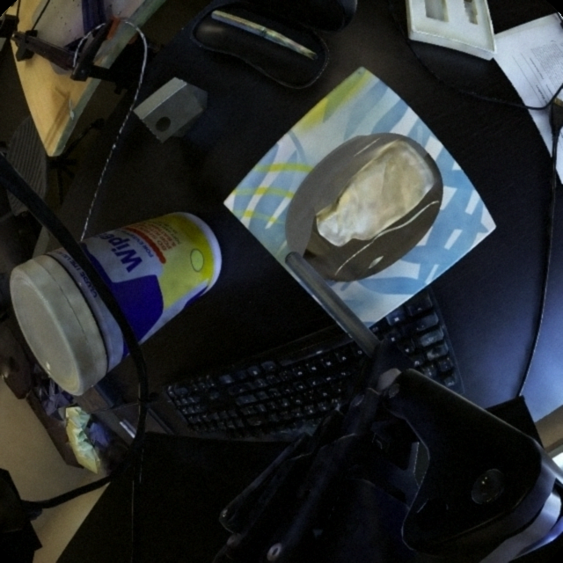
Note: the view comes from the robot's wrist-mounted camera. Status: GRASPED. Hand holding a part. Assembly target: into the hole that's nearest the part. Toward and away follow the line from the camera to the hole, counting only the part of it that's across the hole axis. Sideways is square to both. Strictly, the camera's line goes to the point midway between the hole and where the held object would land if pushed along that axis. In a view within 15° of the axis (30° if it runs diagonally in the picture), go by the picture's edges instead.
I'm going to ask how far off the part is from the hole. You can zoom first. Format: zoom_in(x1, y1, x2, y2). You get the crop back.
zoom_in(100, 70, 390, 360)
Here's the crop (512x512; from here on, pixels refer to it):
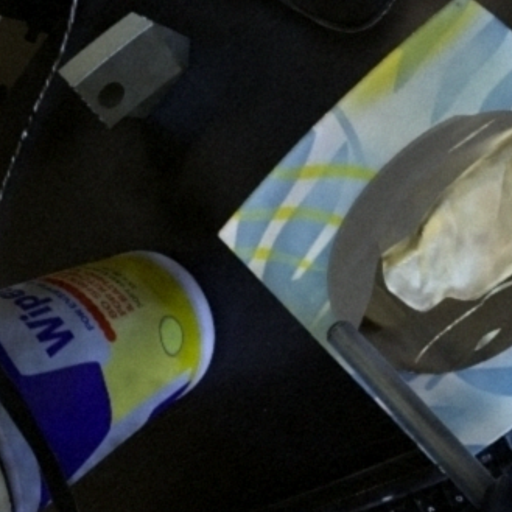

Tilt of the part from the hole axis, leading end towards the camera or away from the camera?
Away

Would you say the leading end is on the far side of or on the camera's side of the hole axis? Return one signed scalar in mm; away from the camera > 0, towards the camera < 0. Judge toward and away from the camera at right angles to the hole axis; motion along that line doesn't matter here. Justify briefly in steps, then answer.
Leading end at [333, 326], hole at [111, 95]
Gap along the axis ≈ 174.3 mm
Pushed straight in, it lands at [111, 102]
Its miss has a component of 5.0 px away from the camera
Scale that way ≈ 1.54 px/mm
Offset = 5.0 / 1.54 = 3.2 mm
Answer: 3.2

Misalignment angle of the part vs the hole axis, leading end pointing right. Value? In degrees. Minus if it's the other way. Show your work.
Leading end at [333, 326]
50 mm back along its center line: [445, 448]
If it were straight, that would be at [446, 448]
The difference has a component of 1.2 px left
At about 3.52 px/mm, that's 1.2 / 3.52 = 0.3 mm
Its tail end leans asin(0.3 / 50) = 0° that way
Answer: 0

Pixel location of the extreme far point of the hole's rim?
[119, 103]

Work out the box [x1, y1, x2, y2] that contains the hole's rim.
[97, 82, 124, 108]

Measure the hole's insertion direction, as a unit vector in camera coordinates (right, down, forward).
[-0.64, -0.71, 0.30]

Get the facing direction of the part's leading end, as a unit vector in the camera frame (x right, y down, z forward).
[-0.62, -0.71, 0.32]

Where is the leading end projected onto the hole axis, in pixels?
[336, 318]
